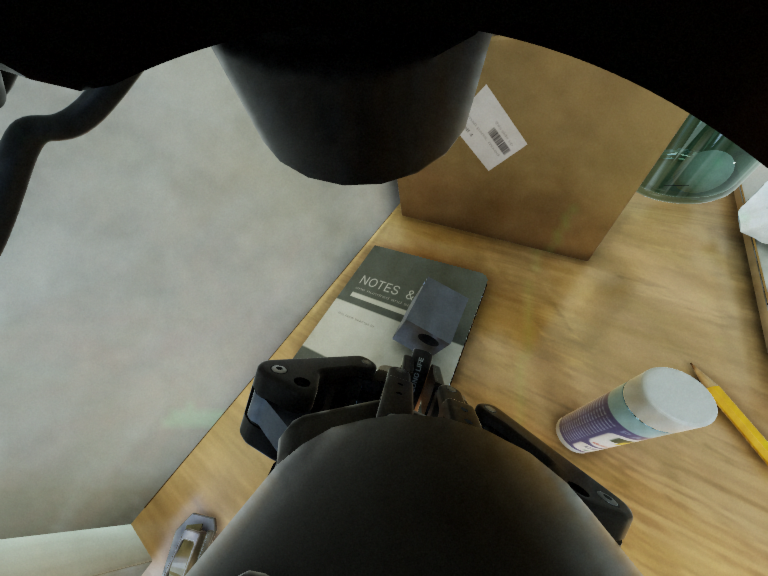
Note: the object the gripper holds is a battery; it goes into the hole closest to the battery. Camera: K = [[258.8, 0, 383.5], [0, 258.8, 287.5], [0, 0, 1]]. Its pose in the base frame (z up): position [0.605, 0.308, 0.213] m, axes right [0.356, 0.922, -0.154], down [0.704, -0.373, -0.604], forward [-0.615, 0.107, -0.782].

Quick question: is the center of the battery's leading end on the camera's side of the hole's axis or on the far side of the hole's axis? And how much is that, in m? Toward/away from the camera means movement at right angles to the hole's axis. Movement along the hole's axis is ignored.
Far side, 0.006 m
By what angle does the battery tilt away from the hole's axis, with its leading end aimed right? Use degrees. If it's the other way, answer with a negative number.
-8
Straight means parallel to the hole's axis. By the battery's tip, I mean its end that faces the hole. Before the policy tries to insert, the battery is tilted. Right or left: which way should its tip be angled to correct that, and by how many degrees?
Right, 8 degrees
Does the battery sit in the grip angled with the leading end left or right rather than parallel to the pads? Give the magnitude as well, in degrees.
Left, 1°
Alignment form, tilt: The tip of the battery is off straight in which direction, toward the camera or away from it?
The tip is off straight by 10° toward the camera.
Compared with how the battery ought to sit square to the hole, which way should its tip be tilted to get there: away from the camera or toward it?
Away from the camera
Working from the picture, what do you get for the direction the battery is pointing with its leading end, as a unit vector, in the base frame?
[-0.72, 0.66, 0.20]
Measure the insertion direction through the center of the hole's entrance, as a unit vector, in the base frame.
[-0.66, 0.75, 0.00]
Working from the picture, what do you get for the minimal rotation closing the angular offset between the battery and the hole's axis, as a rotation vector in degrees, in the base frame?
[-9, -8, -6]
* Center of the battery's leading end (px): [423, 351]
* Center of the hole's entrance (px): [428, 340]
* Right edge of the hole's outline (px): [438, 345]
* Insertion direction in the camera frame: [0.46, -0.74, 0.48]
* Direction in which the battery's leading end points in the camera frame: [0.32, -0.88, 0.36]
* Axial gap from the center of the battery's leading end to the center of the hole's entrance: 0.007 m
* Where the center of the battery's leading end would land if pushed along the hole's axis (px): [427, 343]
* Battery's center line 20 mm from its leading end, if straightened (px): [411, 377]
